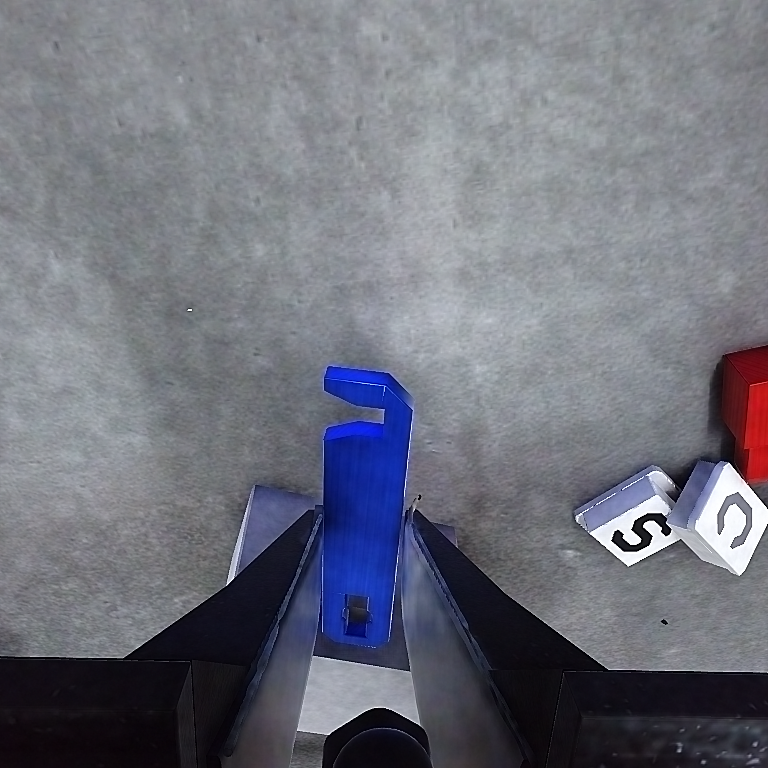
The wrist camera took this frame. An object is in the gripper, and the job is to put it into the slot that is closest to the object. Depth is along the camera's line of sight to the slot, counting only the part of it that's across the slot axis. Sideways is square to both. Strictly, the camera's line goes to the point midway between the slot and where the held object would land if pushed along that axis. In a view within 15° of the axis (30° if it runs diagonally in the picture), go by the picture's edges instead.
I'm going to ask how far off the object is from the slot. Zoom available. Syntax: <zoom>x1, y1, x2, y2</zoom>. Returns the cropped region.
<zoom>220, 430, 530, 740</zoom>
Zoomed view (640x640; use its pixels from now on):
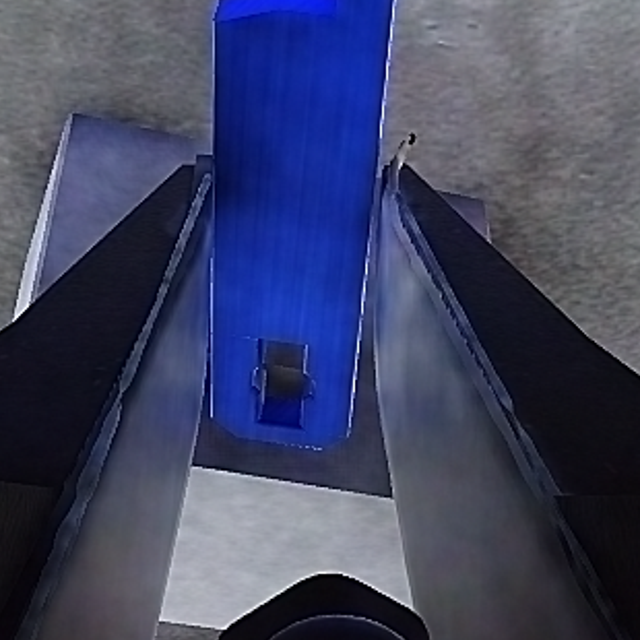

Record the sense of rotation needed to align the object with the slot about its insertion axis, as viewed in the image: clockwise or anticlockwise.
anticlockwise

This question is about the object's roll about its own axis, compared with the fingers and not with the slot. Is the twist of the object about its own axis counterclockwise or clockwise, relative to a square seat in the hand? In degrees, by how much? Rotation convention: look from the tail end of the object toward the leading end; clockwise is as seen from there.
8° clockwise

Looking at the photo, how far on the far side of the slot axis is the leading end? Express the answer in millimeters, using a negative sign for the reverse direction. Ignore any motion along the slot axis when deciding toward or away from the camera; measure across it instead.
-9.7

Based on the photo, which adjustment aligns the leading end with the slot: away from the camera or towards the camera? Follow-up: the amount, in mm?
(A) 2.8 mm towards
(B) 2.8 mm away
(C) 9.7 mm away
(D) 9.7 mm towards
C

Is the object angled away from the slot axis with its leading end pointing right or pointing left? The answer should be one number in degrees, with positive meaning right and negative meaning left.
+14

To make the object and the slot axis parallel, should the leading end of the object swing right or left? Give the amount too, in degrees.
14° left
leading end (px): [281, 429]
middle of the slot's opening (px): [271, 384]
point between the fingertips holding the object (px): [292, 212]
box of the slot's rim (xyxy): [202, 352, 339, 416]
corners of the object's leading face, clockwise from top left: [229, 406], [338, 422], [333, 452], [223, 436]
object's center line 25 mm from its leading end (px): [288, 290]
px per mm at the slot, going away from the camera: 6.7
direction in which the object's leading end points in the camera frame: [-0.06, 0.82, 0.58]
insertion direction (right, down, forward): [-0.31, 0.77, 0.56]
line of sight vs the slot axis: 37°
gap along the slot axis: 6.3 mm
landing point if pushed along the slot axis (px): [266, 458]
